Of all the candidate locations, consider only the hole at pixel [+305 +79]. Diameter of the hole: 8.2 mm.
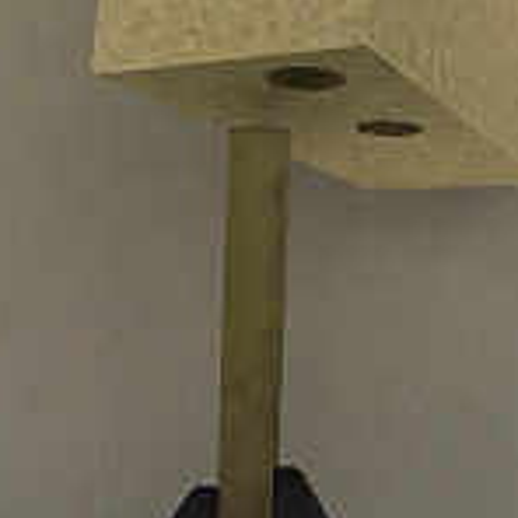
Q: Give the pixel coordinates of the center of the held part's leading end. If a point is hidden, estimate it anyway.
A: x=260, y=129
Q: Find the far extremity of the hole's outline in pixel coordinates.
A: x=304, y=90
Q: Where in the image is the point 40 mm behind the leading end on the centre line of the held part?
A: x=247, y=478
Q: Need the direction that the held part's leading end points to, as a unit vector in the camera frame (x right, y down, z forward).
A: [0.04, -0.99, -0.14]
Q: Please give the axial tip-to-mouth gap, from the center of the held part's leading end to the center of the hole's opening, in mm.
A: 3.4 mm
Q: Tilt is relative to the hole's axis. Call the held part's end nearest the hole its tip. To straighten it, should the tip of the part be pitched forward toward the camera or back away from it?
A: The tip should be pitched back away from the camera.
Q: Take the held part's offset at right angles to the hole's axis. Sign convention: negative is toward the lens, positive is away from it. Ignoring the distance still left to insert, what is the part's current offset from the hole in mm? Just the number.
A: 8.7
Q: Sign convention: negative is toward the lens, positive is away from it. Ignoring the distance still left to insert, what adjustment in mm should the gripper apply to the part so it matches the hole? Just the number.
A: -8.7
